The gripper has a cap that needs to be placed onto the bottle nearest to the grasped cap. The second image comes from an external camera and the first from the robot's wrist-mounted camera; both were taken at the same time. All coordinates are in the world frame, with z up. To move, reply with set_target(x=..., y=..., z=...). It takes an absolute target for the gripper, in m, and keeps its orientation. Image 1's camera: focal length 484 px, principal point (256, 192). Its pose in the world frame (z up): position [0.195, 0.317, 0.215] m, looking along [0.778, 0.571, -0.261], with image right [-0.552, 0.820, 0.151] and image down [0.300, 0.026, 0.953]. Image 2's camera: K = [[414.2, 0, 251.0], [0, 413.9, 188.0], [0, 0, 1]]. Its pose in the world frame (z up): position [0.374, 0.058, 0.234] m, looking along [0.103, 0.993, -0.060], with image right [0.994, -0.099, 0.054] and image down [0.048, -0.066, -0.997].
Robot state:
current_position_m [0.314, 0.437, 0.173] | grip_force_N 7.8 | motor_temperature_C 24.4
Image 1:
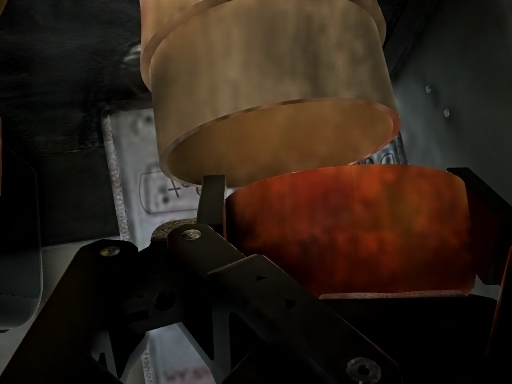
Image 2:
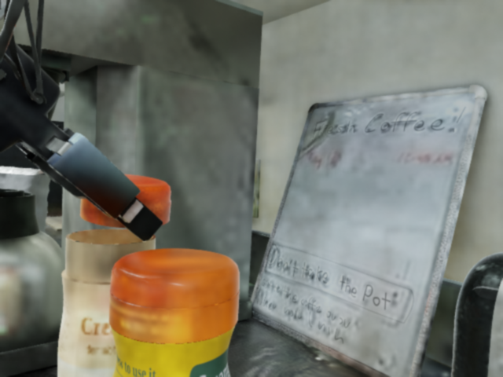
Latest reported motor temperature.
24.4 C
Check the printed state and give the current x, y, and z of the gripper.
[0.314, 0.437, 0.173]
